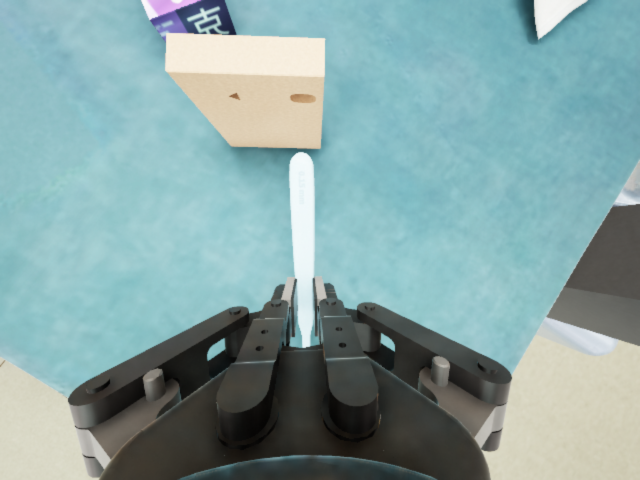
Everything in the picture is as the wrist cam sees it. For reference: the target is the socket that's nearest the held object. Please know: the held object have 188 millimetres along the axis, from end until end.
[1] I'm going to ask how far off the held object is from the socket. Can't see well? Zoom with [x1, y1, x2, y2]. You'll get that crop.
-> [230, 50, 420, 240]
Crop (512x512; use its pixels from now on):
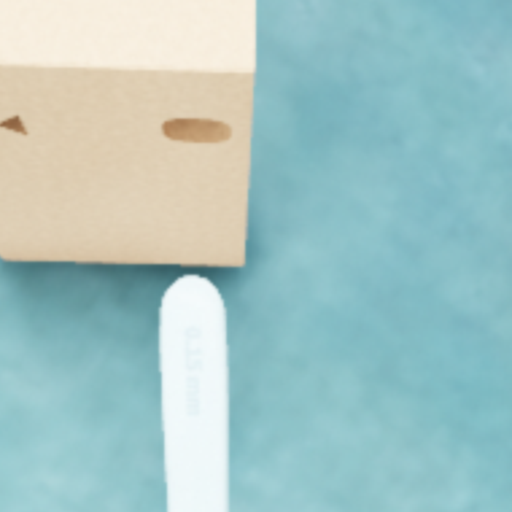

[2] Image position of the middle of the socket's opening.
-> (196, 131)

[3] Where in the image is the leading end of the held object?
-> (192, 276)

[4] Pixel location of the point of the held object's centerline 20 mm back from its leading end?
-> (192, 365)

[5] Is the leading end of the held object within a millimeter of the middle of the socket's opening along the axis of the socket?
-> No

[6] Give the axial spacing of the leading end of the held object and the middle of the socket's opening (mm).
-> 33.4

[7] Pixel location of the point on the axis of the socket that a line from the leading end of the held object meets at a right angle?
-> (194, 275)

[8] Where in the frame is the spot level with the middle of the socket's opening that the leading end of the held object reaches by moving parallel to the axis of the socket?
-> (195, 131)

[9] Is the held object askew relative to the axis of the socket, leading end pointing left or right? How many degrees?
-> 1° left

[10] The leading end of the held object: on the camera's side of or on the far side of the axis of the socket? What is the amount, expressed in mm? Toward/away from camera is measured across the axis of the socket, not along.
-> 0.3 mm to the far side

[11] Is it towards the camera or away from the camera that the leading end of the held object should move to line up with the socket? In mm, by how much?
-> 0.3 mm towards

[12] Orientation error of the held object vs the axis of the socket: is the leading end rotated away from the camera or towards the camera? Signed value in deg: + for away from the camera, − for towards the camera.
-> -10

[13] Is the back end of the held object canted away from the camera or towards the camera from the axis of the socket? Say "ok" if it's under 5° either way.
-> Away
